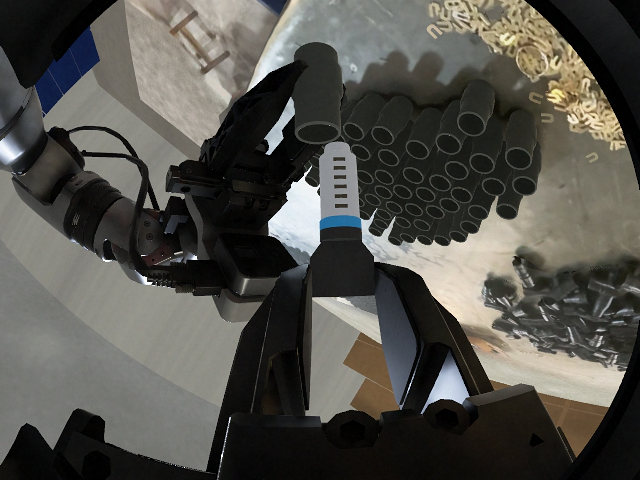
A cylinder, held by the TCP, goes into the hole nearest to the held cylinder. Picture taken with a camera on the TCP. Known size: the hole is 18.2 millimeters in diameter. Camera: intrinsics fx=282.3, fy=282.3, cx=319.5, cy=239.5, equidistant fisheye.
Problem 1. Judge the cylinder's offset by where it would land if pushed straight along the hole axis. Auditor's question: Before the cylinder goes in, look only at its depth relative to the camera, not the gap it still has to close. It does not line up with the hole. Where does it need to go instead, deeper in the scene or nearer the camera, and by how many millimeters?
Deeper in the scene, 10.6 mm
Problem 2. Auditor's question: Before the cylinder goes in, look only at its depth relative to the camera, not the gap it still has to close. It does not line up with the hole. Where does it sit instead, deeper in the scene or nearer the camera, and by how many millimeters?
Nearer the camera, 10.6 mm
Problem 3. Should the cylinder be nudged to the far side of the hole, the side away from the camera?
Yes
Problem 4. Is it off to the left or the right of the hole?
right
